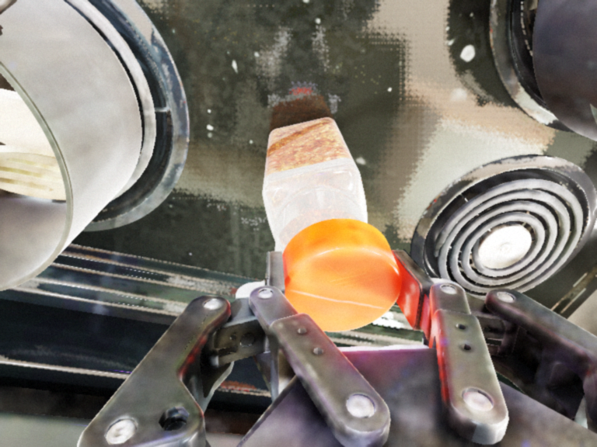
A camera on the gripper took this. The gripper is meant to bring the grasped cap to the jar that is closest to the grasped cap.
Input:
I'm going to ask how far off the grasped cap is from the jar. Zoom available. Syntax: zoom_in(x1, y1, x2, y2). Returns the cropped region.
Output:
zoom_in(240, 160, 440, 360)
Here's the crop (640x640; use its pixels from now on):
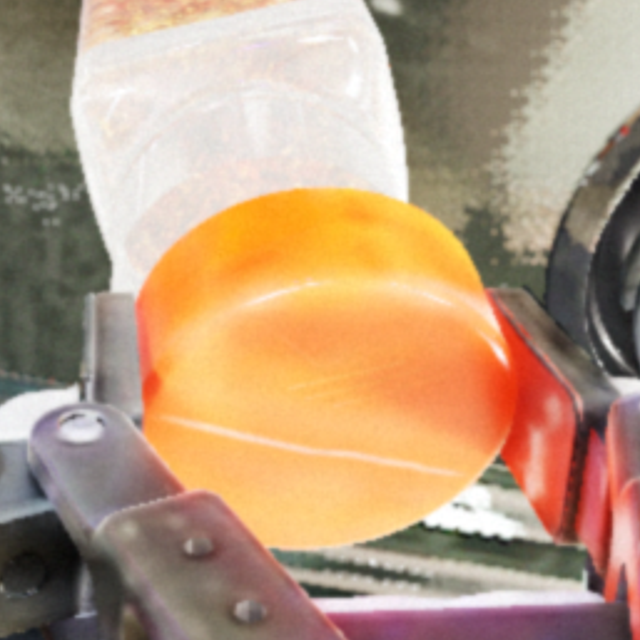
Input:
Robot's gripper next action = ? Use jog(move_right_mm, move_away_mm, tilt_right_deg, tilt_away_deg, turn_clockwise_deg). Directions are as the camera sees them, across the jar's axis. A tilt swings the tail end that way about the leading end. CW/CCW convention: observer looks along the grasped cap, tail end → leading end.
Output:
jog(-4.8, -3.7, -1, -4, 0)
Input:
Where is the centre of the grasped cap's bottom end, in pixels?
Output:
x=304, y=328
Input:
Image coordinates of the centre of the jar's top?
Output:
x=266, y=292
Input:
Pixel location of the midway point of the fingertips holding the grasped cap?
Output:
x=302, y=337
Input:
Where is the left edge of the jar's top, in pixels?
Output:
x=113, y=320
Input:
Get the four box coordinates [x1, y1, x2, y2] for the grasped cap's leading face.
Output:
[129, 184, 480, 448]
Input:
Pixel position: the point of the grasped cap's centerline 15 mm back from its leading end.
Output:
x=320, y=397
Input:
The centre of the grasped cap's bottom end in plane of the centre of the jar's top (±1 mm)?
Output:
no
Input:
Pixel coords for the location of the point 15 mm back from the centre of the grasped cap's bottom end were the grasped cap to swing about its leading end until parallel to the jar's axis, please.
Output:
x=317, y=392
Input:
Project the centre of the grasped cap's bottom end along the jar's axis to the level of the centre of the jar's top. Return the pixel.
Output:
x=299, y=305
